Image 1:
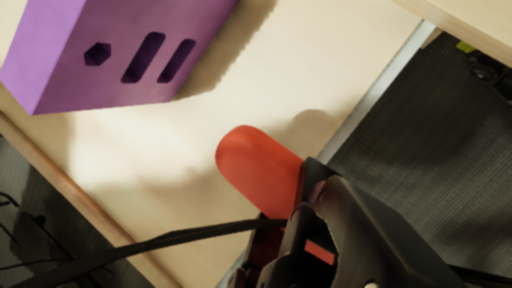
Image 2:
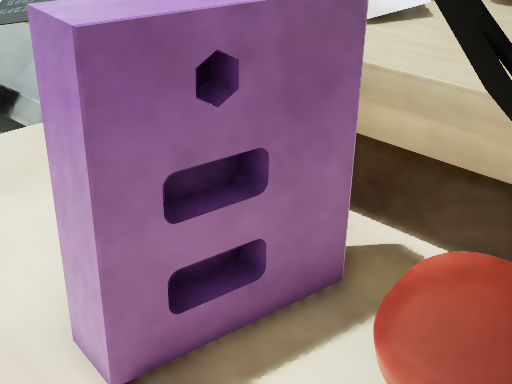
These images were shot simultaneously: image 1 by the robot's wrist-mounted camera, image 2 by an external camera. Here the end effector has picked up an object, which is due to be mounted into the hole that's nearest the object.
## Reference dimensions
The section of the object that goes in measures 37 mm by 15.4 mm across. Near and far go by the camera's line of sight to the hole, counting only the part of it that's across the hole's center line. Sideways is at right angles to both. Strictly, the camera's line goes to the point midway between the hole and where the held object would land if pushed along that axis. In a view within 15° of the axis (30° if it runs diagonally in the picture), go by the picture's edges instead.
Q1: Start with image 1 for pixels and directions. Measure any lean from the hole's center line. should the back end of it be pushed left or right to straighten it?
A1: left
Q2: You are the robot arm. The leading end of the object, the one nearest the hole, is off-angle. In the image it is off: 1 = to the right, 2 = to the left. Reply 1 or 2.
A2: 2
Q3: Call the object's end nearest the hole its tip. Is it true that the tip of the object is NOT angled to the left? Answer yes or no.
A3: no
